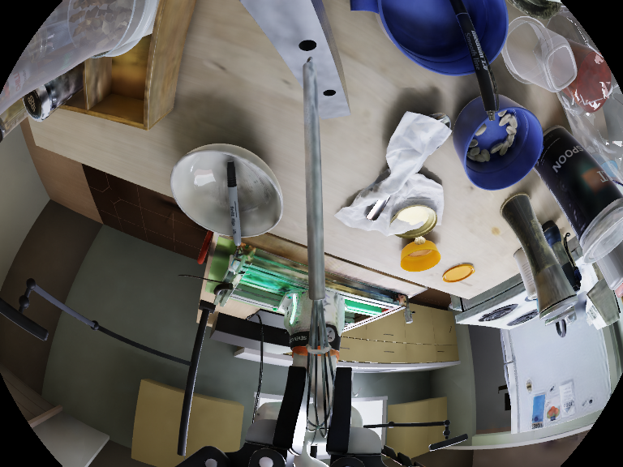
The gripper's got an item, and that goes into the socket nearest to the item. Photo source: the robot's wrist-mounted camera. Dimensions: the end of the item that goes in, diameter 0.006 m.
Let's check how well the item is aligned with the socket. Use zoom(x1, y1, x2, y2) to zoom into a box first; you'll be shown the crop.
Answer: zoom(270, 30, 370, 130)
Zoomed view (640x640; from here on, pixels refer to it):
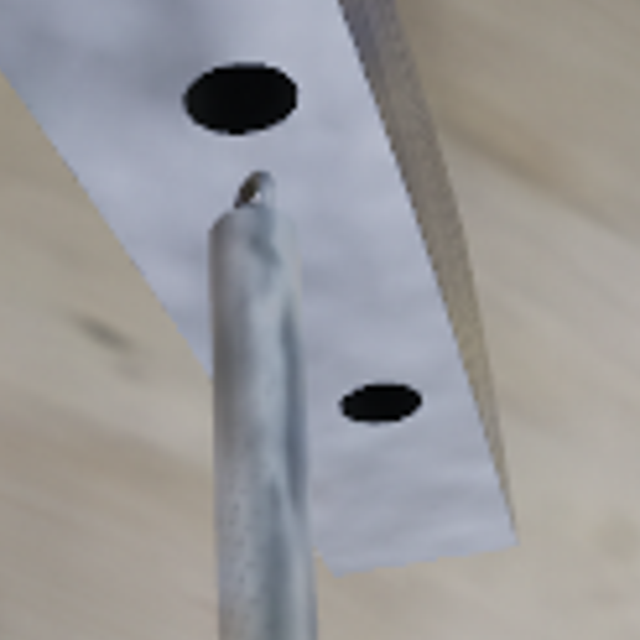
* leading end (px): (251, 178)
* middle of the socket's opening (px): (241, 99)
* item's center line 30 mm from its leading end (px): (265, 534)
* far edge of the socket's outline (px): (245, 134)
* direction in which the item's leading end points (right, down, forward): [-0.03, -1.00, -0.01]
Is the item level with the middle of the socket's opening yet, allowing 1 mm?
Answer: no
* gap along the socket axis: 8.3 mm
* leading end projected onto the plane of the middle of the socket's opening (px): (241, 98)
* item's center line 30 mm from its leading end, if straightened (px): (293, 539)
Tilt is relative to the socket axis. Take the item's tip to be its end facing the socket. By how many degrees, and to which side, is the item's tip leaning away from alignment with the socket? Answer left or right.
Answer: 3 degrees, right
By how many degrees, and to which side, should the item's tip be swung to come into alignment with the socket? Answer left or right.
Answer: 3 degrees, left
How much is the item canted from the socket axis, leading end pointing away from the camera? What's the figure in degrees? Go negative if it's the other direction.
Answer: 2
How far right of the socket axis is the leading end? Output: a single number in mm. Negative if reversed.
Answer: 0.0
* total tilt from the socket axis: 4 deg
